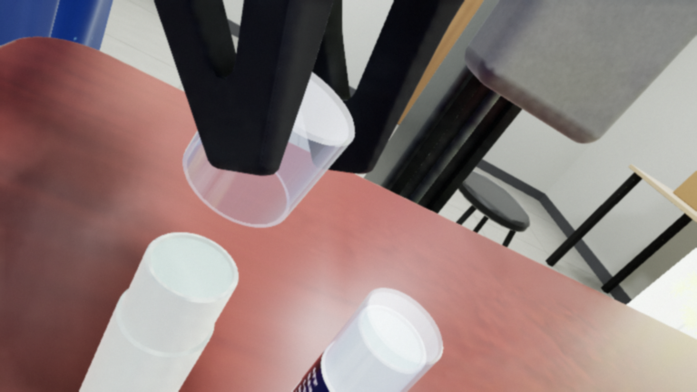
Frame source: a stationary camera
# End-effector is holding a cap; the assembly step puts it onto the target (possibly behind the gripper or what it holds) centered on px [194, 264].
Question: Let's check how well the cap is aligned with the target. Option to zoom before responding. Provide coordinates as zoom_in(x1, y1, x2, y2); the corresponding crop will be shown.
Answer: zoom_in(90, 90, 320, 320)
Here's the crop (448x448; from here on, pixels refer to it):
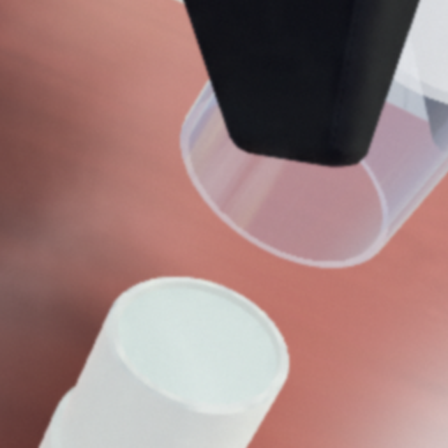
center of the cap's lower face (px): (291, 177)
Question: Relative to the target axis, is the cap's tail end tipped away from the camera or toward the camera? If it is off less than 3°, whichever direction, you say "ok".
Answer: toward
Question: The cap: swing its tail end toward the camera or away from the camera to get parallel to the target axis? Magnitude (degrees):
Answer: away, 7°
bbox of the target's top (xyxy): [107, 275, 289, 411]
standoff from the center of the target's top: 26.3 mm
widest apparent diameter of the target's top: 190 px
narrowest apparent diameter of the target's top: 129 px
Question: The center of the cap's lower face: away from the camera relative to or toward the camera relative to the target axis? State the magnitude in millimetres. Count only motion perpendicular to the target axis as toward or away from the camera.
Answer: toward, 0.1 mm
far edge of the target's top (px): (230, 286)
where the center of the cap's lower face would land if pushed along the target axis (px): (206, 340)
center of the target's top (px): (203, 339)
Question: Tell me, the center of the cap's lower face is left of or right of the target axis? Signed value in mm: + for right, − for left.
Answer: 0.4
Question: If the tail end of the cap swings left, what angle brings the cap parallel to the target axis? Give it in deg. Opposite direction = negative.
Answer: 7
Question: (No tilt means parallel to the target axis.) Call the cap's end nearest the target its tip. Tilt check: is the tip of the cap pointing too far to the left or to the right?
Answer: left
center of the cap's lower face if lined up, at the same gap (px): (288, 175)
